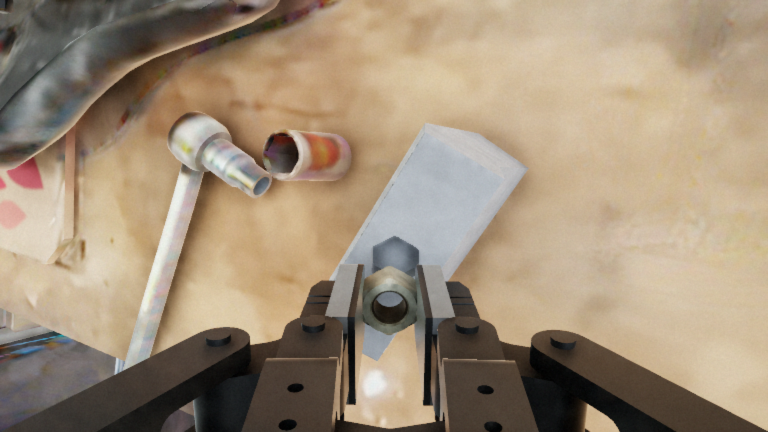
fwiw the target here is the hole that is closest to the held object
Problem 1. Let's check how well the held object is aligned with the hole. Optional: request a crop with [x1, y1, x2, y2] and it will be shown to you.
[320, 170, 470, 320]
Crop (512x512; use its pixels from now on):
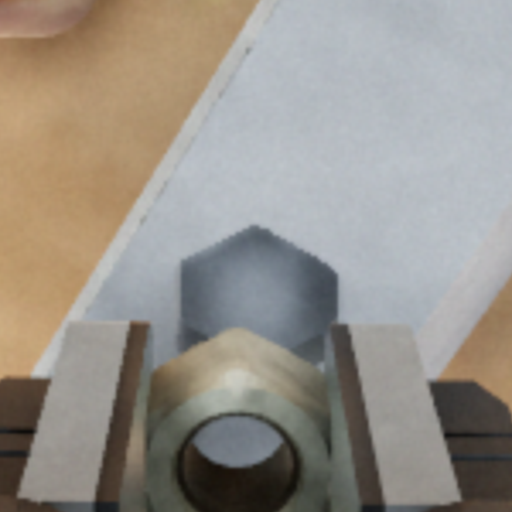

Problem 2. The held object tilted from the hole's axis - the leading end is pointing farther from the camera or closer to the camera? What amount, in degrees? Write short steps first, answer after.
If it were straight, the held object would be seen about 29° from end-on
It's seen about 23° from end-on
Its rear end leans 29 - 23 = 6° closer to the camera, so its leading end points farther from the camera
Answer: 6 degrees farther

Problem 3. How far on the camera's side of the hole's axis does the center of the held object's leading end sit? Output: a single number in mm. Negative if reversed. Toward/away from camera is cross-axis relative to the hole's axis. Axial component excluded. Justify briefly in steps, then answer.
Leading end at (237, 417), hole at (254, 310)
Gap along the axis ≈ 24.3 mm
Pushed straight in, it lands at (254, 295)
Its miss has a component of 15.1 px closer to the camera
Scale that way ≈ 9.42 px/mm
Offset = 15.1 / 9.42 = 1.6 mm
Answer: +1.6

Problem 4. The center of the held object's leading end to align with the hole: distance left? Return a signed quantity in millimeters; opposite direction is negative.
-0.2

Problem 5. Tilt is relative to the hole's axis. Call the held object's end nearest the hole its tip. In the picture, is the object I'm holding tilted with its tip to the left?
Yes

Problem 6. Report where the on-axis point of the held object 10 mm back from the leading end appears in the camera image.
(237, 467)

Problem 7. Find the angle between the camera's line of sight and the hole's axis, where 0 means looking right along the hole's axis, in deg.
26

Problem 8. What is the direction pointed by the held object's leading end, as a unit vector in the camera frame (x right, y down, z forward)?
[0.01, -0.27, 0.96]

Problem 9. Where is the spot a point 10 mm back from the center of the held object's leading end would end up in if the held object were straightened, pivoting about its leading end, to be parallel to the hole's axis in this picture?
(228, 477)
